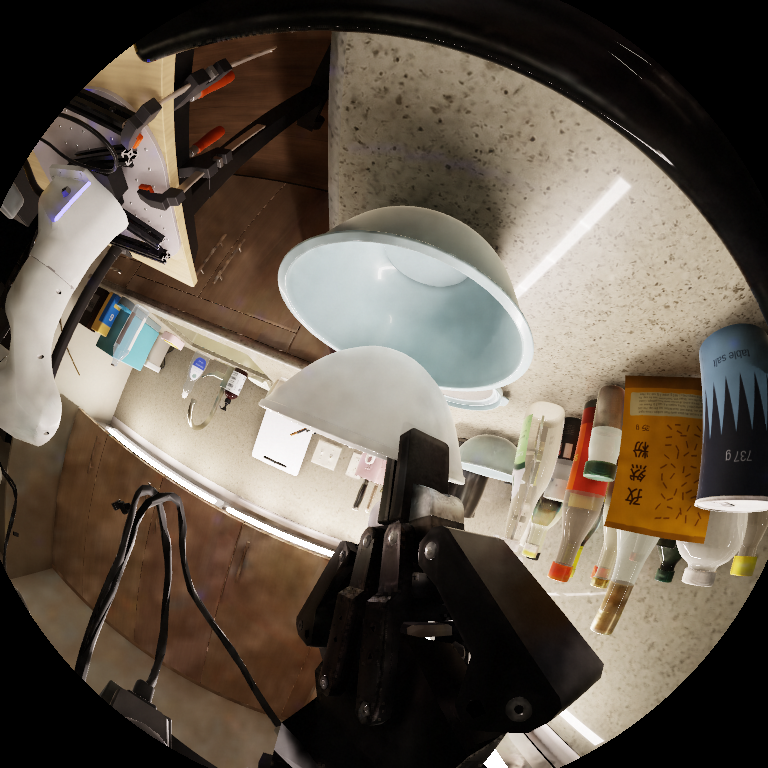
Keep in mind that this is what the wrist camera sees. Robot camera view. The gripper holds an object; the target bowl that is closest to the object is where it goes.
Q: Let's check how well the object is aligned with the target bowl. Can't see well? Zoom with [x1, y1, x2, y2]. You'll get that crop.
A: [180, 70, 600, 490]
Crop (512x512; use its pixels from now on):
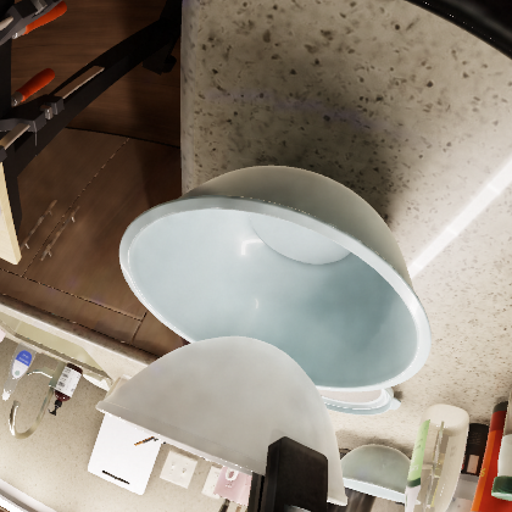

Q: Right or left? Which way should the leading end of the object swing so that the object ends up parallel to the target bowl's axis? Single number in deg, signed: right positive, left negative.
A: 0

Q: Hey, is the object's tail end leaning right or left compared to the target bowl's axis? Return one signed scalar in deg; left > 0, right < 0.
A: 0

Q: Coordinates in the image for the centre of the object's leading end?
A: [261, 351]

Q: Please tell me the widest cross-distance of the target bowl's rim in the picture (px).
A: 300

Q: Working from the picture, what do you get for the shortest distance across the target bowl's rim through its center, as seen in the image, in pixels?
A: 145

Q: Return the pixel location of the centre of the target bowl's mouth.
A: [266, 321]

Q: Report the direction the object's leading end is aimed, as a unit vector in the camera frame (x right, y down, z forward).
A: [0.35, -0.90, 0.26]

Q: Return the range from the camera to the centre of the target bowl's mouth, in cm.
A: 20.5 cm

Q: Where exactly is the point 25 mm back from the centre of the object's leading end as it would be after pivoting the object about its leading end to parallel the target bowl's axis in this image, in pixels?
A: [244, 395]

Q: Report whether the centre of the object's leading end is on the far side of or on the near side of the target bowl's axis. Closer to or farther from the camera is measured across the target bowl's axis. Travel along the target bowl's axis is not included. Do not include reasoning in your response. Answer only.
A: near side

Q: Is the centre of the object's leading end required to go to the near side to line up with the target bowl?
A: no

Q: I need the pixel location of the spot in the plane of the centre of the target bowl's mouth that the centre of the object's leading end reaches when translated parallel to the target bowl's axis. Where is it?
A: [274, 316]

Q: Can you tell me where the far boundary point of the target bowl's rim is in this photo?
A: [250, 365]

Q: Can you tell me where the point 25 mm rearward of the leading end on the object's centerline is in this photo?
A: [244, 395]
